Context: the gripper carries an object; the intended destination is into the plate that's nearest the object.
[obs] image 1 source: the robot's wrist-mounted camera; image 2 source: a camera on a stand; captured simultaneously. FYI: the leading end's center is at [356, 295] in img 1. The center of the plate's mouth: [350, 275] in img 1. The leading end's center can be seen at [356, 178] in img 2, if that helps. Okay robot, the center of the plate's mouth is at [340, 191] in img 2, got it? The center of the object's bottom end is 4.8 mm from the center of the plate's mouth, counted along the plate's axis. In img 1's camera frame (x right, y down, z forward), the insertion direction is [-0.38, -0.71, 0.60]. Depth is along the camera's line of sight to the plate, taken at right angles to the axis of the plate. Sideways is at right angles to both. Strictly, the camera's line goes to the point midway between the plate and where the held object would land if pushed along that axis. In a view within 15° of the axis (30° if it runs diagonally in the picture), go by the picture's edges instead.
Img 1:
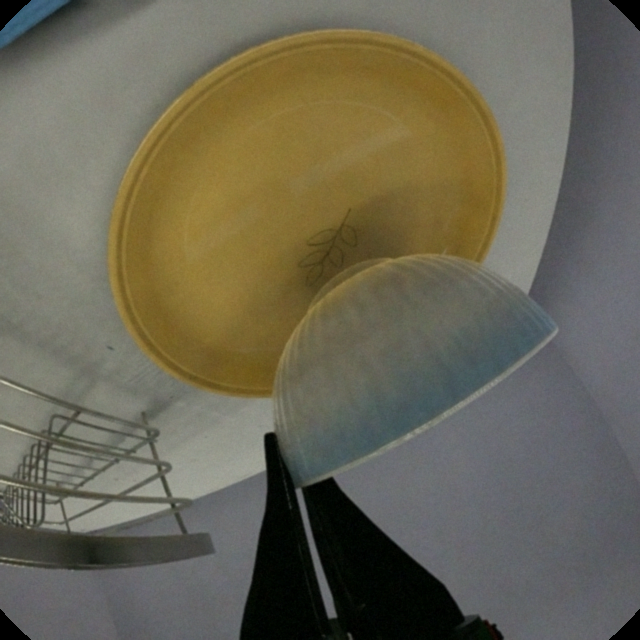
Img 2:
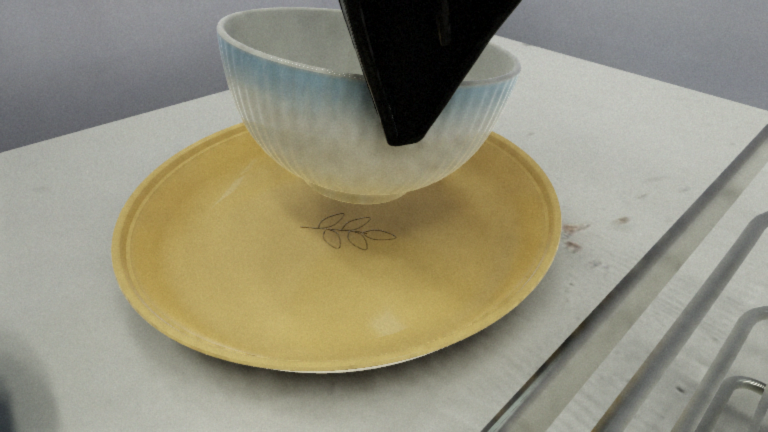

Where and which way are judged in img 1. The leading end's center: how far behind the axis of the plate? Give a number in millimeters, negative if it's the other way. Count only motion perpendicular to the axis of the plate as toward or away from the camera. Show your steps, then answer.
Img 1: leading end at [356, 295], plate at [350, 275]
Img 2: leading end at [356, 178], plate at [340, 191]
Let g be the gap along the axis, d the offset away from img 1's camera, and s the offset to the right in img 1
s ≈ -3.2 mm
In img 1 it looks 8.6 mm out along the axis: 0.76 g + 0.65 d + 0.01 s = 8.6
In img 2 it looks 8.0 mm across the axis (right is positive): 0.78 d - 0.62 s = 8.0
Solving: g = 4.8 mm, d = 7.7 mm
Final answer: +7.7

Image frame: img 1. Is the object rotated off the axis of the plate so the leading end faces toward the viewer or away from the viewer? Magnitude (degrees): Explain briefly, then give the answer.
If it were straight, the object would be seen about 53° from end-on
It's seen about 63° from end-on
Its tail end leans 63 - 53 = 10° away from the viewer, so its leading end points toward the viewer
Final answer: Toward, 10°
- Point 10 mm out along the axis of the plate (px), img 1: [361, 290]
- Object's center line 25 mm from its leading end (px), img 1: [384, 340]
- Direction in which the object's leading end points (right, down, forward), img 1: [-0.42, -0.79, 0.44]
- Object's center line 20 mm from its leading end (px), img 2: [361, 138]
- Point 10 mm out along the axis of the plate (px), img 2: [338, 173]
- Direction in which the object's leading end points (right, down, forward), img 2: [-0.13, 0.85, 0.50]
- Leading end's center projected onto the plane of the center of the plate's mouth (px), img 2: [357, 187]
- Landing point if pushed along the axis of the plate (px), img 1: [351, 288]
